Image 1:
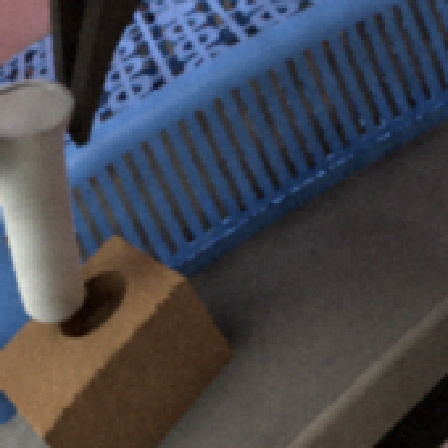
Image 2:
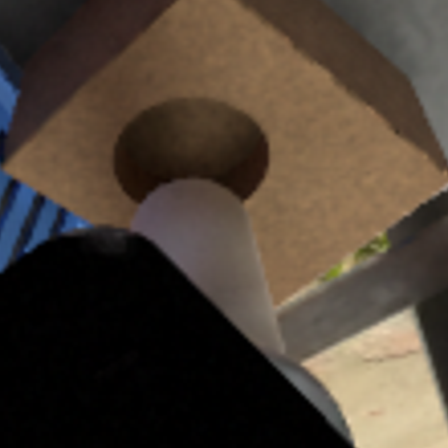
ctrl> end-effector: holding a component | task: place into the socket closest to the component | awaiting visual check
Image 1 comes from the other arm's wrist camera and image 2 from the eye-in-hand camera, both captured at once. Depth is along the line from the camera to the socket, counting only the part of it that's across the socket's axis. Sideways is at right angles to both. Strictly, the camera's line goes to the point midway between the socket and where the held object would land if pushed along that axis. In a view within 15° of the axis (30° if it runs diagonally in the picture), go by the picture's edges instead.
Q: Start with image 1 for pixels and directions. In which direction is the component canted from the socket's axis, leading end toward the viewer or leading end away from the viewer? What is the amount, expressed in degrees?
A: 16° away
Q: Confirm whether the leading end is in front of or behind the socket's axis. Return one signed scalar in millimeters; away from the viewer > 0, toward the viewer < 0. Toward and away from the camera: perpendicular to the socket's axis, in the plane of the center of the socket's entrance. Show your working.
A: Image 1: leading end at x=54, y=298, socket at x=92, y=303
Image 2: leading end at x=191, y=236, socket at x=191, y=161
Let g be the gap along the axis, d the offset away from image 1's camera, and s the offset downward in image 1
s ≈ 9.5 mm
In image 1 it looks 9.1 mm out along the axis: 0.87 g + 0.49 d - 0.01 s = 9.1
In image 2 it looks -0.6 mm across the axis (right is positive): -0.79 d + 0.61 s = -0.6
Solving: g = 6.0 mm, d = 8.1 mm
Answer: 8.1
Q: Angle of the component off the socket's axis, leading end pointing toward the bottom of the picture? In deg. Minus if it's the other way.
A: 19
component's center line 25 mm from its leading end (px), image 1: x=41, y=232
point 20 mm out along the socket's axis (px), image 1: x=60, y=254
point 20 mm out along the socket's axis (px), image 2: x=195, y=244
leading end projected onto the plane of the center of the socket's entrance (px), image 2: x=190, y=212
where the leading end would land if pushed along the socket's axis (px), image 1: x=64, y=312
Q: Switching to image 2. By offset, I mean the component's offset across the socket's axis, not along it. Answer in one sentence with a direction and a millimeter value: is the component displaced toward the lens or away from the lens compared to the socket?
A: It is displaced 12.5 mm away from the lens.
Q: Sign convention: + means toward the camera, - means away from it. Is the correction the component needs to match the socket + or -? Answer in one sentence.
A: The correction is +.
